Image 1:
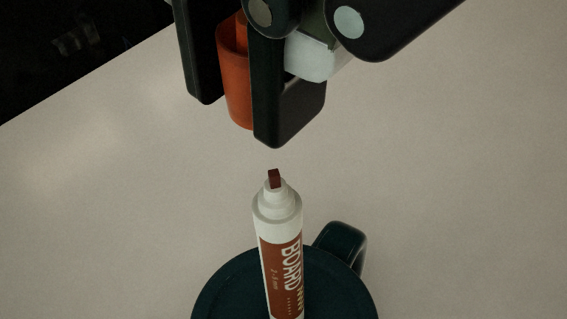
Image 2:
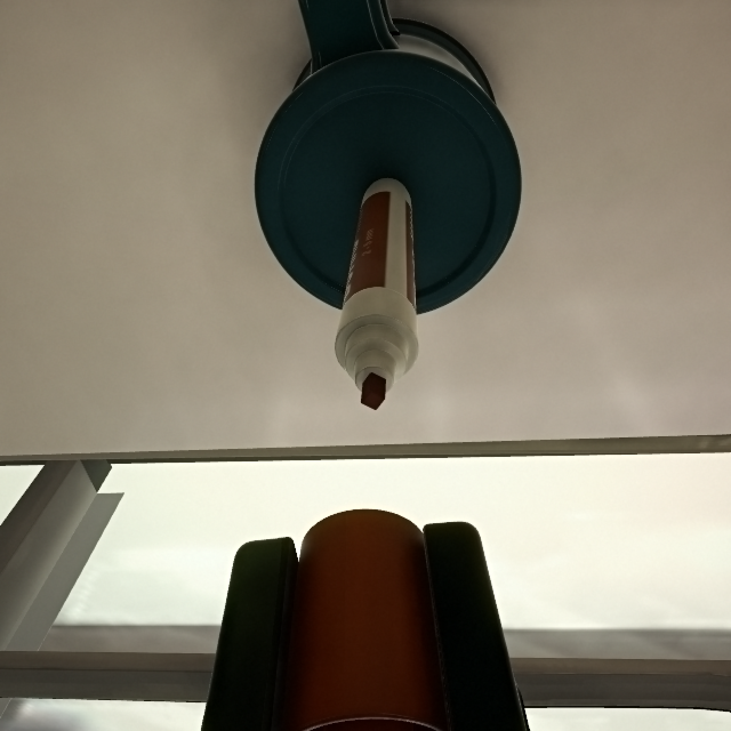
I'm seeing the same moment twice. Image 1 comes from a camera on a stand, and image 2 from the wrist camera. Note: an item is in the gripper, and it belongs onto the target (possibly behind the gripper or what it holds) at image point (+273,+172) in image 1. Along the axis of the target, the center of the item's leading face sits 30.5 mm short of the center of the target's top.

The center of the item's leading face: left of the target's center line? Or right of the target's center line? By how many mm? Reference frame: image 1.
Left, 2 mm
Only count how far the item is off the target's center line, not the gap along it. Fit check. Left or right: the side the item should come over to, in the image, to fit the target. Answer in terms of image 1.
Right
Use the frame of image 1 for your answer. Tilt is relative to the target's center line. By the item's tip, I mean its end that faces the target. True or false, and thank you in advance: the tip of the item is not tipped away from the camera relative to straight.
False
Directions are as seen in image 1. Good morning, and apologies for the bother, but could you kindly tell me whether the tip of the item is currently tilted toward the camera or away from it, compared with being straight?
Away
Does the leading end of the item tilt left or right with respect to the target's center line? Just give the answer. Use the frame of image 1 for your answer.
Left
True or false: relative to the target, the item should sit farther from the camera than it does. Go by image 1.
True
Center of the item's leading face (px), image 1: (260, 107)
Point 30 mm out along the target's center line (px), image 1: (267, 103)
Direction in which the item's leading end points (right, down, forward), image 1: [0.00, 0.61, 0.79]
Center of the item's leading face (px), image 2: (363, 548)
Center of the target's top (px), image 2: (372, 401)
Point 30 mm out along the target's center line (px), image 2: (363, 533)
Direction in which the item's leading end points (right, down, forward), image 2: [-0.02, -0.59, 0.81]
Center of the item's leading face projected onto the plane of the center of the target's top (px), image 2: (373, 412)
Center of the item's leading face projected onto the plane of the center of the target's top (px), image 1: (268, 177)
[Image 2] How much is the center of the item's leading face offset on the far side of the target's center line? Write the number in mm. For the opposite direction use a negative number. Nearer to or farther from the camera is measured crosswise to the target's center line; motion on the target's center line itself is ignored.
3
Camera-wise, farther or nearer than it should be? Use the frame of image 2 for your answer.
Farther
